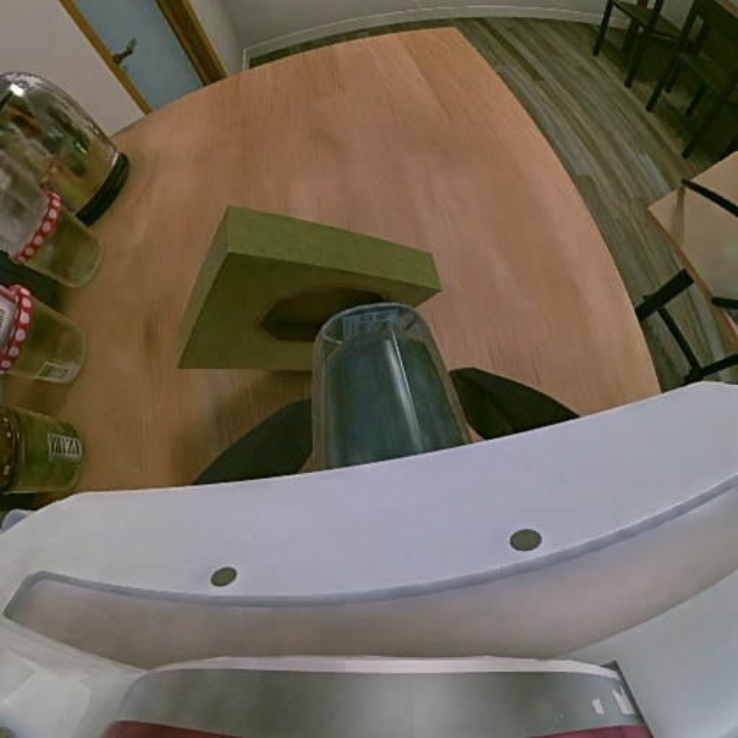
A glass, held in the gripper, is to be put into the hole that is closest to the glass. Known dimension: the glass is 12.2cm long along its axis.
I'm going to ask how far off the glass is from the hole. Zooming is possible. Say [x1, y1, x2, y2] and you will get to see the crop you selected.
[140, 180, 450, 490]
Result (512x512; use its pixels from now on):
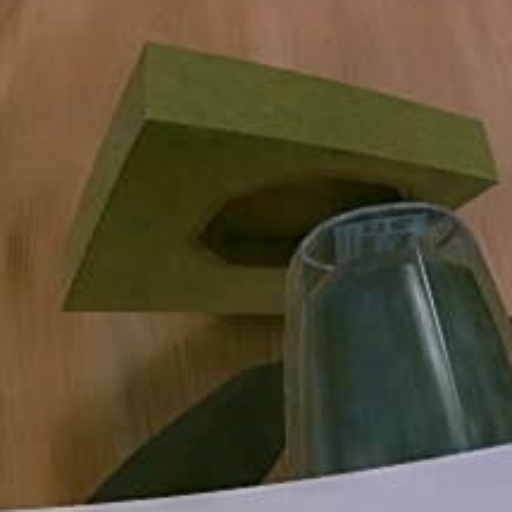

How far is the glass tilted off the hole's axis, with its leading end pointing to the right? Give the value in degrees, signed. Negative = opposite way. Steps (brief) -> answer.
Leading end at (377, 237)
50 mm back along its center line: (411, 406)
If it were straight, that would be at (410, 406)
The difference has a component of 0.9 px to the right
At about 3.67 px/mm, that's 0.9 / 3.67 = 0.2 mm
Its tail end leans asin(0.2 / 50) = 0° that way
=> 0

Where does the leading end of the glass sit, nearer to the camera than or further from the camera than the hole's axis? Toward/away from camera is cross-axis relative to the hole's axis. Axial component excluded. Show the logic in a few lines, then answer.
Leading end at (377, 237), hole at (305, 228)
Gap along the axis ≈ 2.6 mm
Pushed straight in, it lands at (376, 229)
Its miss has a component of 12.9 px further from the camera
Scale that way ≈ 1.36 px/mm
Offset = 12.9 / 1.36 = 9.5 mm
=> Further

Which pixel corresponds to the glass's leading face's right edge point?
(457, 223)

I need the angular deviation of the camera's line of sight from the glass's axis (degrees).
69°

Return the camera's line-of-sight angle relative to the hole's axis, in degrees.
66°
